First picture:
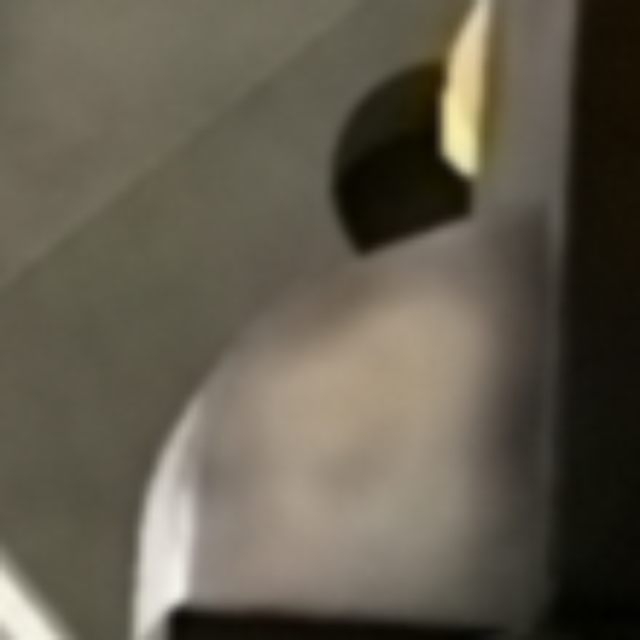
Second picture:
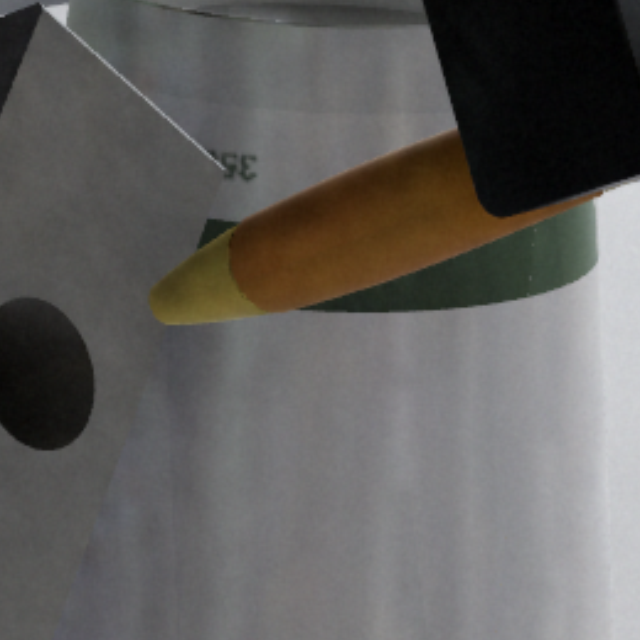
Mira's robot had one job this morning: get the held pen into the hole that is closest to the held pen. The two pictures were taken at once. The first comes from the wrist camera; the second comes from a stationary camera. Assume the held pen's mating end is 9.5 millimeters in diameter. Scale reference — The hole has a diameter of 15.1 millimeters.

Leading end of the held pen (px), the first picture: (479, 141)
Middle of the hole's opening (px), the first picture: (452, 176)
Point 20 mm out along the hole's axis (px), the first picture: (481, 87)
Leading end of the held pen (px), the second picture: (165, 303)
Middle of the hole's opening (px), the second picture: (37, 373)
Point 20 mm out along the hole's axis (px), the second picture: (182, 331)
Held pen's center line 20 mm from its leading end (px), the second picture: (299, 251)
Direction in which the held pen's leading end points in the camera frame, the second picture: [-0.59, 0.22, 0.78]
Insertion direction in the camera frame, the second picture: [-0.68, 0.20, 0.71]
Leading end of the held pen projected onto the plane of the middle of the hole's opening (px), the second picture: (28, 344)
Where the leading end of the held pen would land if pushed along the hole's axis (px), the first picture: (452, 222)
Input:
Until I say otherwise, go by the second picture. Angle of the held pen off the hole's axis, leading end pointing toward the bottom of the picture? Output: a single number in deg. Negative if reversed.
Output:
3
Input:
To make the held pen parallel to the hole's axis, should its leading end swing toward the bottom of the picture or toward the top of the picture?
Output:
Up
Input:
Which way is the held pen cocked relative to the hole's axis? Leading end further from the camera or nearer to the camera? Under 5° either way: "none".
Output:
Further
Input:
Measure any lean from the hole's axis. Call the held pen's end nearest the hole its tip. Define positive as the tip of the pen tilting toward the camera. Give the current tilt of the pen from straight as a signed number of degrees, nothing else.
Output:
-6
